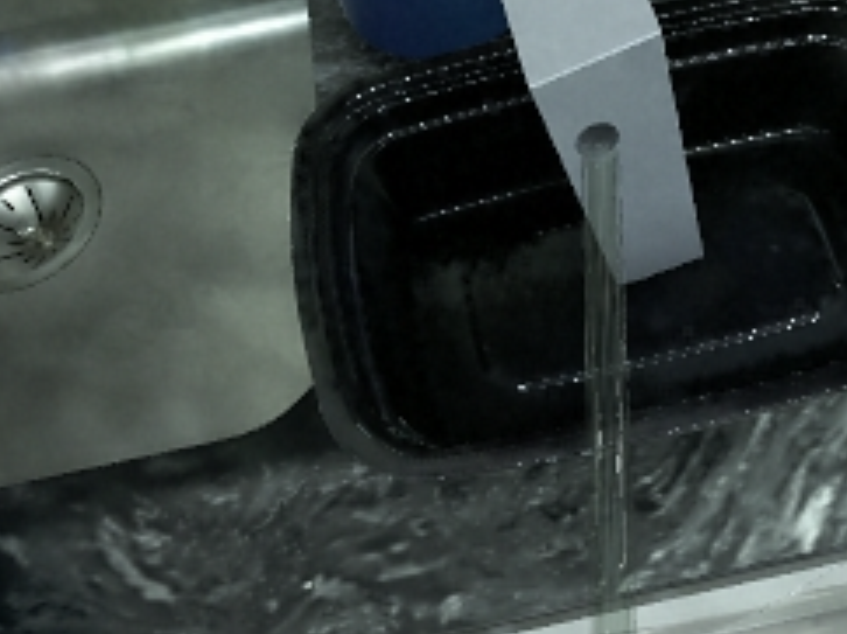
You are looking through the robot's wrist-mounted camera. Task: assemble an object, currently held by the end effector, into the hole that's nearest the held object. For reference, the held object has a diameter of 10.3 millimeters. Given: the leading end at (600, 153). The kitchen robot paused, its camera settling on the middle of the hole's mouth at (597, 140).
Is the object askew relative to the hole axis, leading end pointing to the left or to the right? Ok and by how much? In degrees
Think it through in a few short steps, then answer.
Leading end at (600, 153)
50 mm back along its center line: (605, 319)
If it were straight, that would be at (652, 307)
The difference has a component of 48.9 px to the left
At about 3.98 px/mm, that's 48.9 / 3.98 = 12.3 mm
Its rear end leans asin(12.3 / 50) = 14° that way, so its leading end points to the right
So: Right, 14°
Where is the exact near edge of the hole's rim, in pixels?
(592, 125)
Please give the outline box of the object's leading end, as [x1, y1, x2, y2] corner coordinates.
[581, 140, 619, 165]
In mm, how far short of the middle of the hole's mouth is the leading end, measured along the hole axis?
3.8 mm
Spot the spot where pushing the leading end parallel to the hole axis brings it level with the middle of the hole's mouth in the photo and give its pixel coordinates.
(597, 143)
